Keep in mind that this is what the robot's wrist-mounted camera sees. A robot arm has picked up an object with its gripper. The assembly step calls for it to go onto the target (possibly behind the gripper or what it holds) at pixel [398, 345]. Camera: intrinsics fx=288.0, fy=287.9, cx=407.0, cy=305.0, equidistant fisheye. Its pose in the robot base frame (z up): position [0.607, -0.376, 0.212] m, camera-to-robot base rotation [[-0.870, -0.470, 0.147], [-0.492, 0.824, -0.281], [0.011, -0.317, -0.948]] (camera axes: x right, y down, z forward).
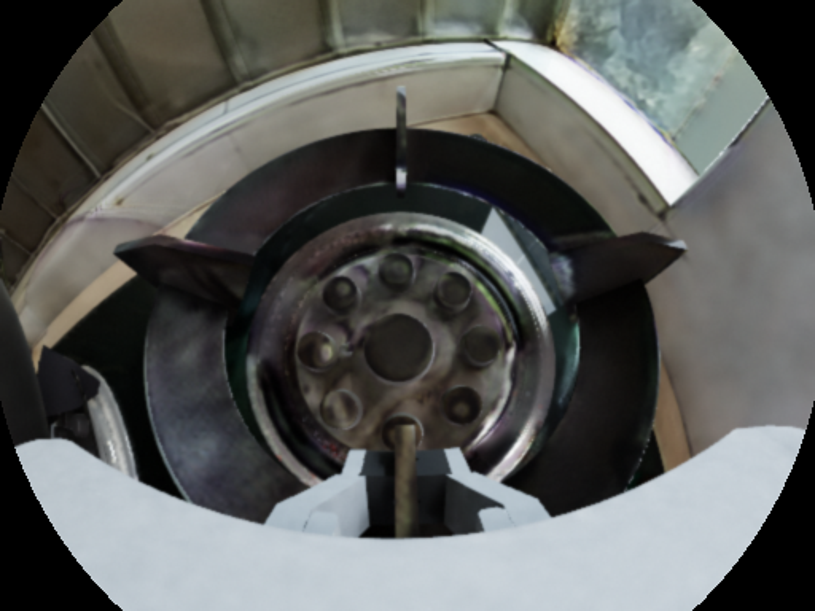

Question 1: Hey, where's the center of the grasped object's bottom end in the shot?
(402,322)
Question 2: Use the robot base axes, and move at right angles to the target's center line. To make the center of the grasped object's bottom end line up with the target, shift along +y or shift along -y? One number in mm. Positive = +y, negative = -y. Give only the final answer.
8
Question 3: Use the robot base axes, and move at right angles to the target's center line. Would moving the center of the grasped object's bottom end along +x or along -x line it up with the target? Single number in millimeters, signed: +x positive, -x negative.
-2
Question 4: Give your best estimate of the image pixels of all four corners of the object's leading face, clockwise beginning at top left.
(213,321), (400,186), (588,318), (406,552)
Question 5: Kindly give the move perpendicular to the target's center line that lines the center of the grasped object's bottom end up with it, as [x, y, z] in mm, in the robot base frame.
[-1.9, 8.4, 0.0]
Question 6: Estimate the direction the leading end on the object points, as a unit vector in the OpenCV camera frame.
[-0.02, 0.49, 0.87]
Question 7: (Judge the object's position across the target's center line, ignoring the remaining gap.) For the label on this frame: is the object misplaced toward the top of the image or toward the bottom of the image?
Top
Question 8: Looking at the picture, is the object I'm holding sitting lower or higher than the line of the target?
higher
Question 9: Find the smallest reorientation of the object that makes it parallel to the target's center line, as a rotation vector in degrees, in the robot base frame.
[-10, -5, 0]
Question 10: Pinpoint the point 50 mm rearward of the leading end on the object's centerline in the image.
(402,263)
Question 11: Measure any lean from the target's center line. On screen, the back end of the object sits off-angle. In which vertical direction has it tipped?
Up
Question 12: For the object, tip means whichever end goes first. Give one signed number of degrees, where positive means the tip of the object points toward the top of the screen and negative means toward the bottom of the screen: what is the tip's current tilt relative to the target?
-11
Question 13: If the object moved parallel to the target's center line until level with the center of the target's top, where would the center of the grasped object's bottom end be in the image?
(402,332)
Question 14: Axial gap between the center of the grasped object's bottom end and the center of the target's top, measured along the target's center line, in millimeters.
Can't tell exactly when looking along the axis: about 20 to 38 mm. A side view would help.
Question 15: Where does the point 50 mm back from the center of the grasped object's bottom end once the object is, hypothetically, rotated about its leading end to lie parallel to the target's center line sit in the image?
(400,285)
